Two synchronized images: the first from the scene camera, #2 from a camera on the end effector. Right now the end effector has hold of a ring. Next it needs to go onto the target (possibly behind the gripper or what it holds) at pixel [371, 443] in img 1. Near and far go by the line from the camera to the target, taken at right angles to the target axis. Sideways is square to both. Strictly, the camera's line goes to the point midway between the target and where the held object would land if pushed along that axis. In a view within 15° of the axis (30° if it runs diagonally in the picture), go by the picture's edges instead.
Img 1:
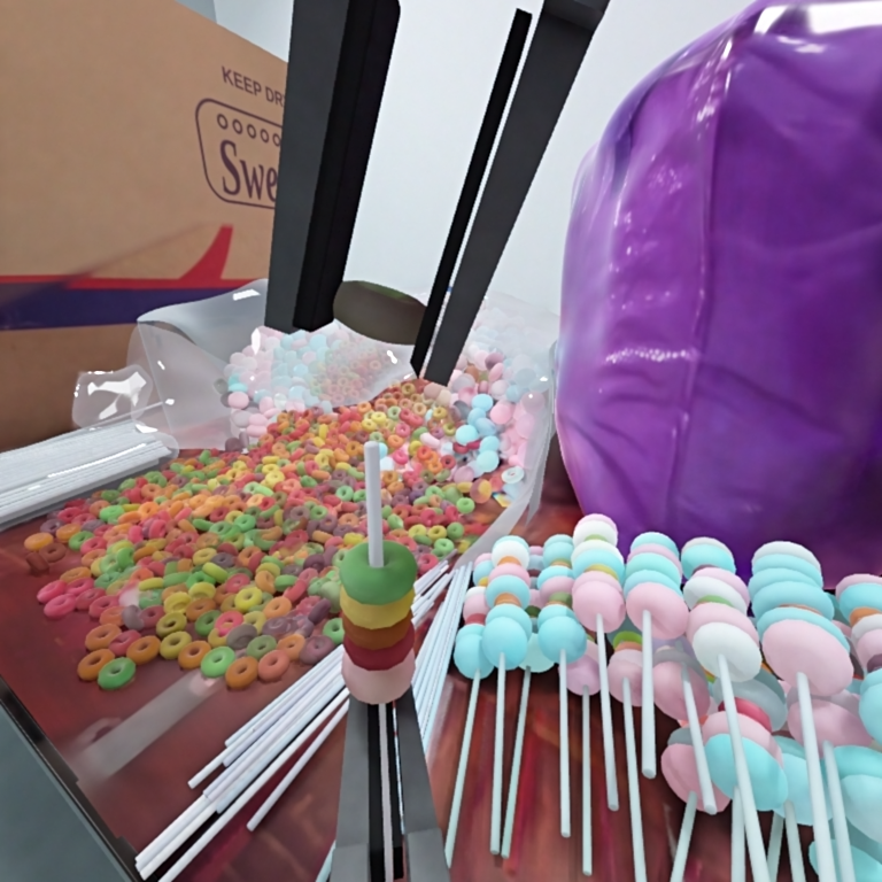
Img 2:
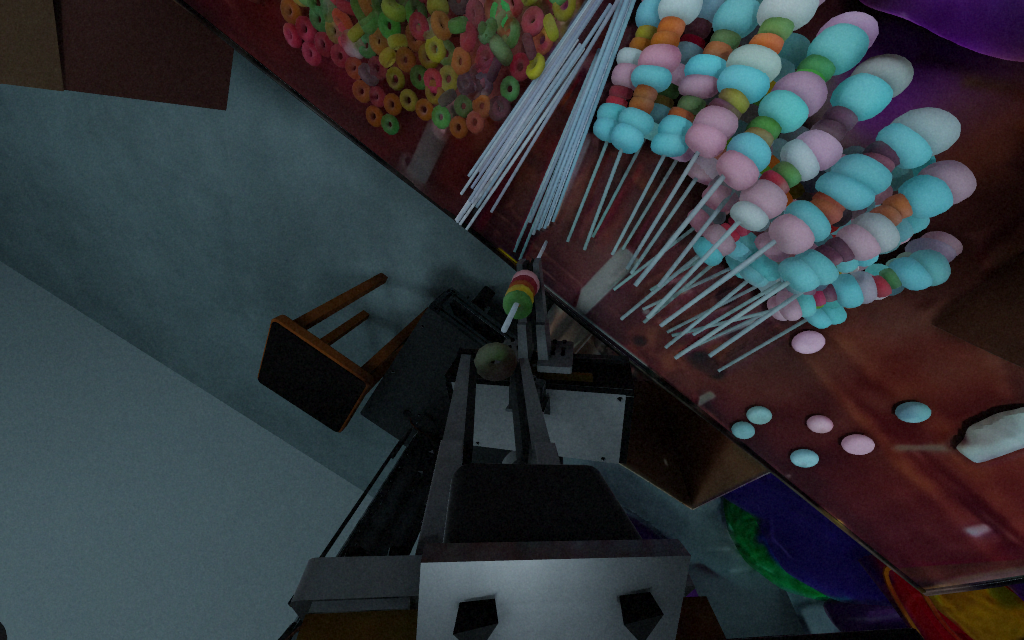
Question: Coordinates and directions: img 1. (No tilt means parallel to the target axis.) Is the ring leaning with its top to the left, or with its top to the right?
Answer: Top to the right
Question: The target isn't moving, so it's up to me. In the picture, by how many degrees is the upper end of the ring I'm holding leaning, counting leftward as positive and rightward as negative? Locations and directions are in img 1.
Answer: -17°
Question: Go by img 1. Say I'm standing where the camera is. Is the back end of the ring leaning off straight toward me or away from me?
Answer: Toward
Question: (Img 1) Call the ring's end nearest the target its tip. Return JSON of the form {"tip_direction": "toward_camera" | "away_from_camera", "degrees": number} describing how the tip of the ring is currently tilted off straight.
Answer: {"tip_direction": "away_from_camera", "degrees": 5}
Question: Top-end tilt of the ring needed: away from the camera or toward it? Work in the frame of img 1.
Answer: The top end needs tilting 5° away from the camera.
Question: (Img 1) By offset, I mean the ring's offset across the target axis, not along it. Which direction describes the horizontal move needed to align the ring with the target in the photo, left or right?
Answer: Left
